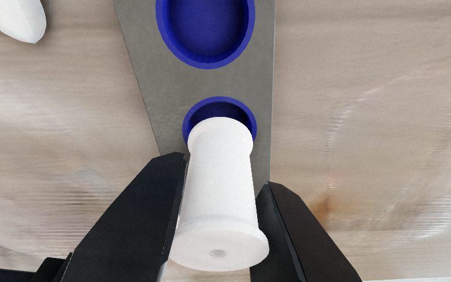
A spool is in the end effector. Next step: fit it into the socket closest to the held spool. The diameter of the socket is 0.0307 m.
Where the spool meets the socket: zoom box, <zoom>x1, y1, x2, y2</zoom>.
<zoom>80, 70, 290, 280</zoom>
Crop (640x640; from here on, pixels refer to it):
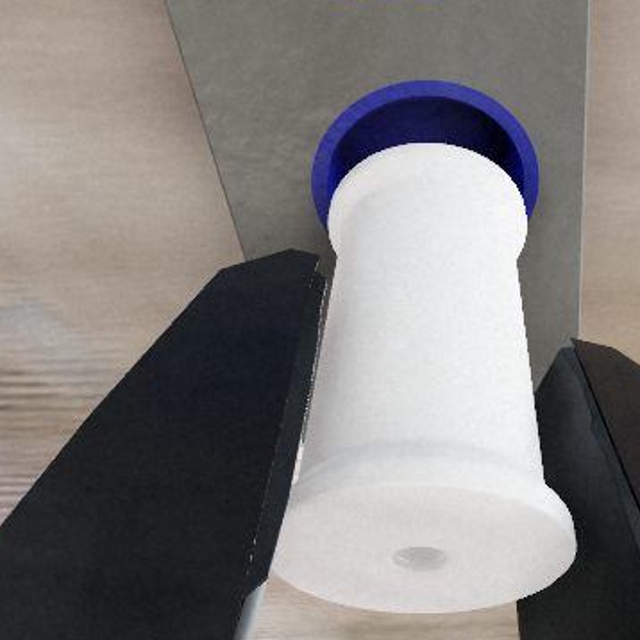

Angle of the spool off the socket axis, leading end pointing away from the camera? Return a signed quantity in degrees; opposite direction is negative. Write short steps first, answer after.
If it were straight, the spool would be seen about 32° from end-on
It's seen about 41° from end-on
Its back end leans 41 - 32 = 9° farther from the camera, so its leading end points closer to the camera
So: -9

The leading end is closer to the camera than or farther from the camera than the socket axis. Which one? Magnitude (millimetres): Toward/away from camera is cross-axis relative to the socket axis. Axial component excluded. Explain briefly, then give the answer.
Leading end at [427, 222], socket at [426, 189]
Gap along the axis ≈ 3.5 mm
Pushed straight in, it lands at [427, 211]
Its miss has a component of 21.8 px farther from the camera
Scale that way ≈ 5.49 px/mm
Offset = 21.8 / 5.49 = 4.0 mm
So: farther, 4.0 mm

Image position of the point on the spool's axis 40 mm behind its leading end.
[421, 470]

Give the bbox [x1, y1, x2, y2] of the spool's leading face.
[329, 142, 525, 289]

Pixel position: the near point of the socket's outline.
[420, 95]

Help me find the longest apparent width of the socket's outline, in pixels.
198 px

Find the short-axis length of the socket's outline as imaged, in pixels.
172 px

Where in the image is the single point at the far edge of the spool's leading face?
[432, 289]

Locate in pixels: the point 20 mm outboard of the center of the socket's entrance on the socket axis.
[430, 264]

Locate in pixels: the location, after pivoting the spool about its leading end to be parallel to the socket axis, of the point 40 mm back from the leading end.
[440, 433]
